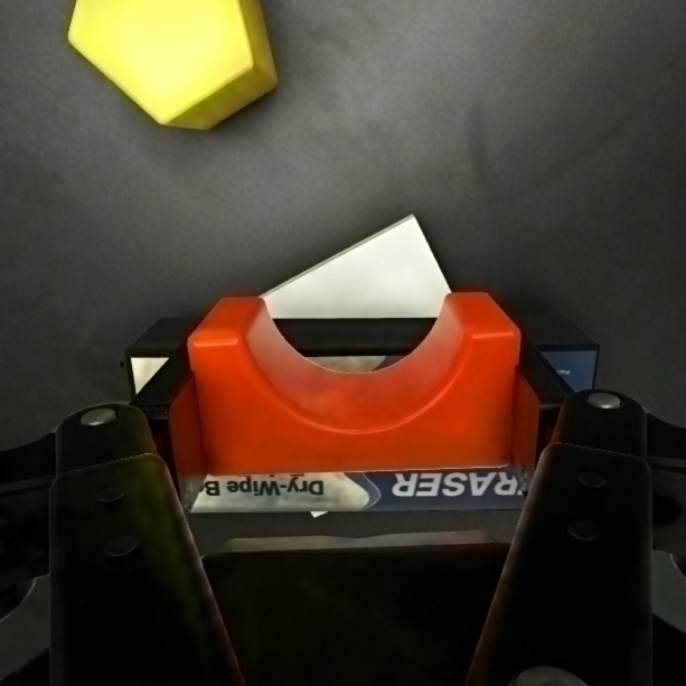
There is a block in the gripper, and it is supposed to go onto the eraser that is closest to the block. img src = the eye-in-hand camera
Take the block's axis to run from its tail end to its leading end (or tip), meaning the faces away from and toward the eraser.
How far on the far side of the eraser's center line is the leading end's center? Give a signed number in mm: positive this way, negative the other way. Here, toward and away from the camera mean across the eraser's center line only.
-30.0
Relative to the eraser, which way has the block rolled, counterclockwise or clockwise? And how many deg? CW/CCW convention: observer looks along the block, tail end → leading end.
0.8° counterclockwise
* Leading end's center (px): (356,354)
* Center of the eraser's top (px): (362,435)
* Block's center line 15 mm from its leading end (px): (357,378)
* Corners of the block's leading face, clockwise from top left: (218,296), (489,290), (482,407), (232,415)
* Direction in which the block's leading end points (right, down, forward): [-0.05, -0.36, 0.93]
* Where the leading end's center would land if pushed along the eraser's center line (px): (357,332)
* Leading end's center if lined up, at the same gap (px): (361,467)
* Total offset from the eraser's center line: 30.0 mm
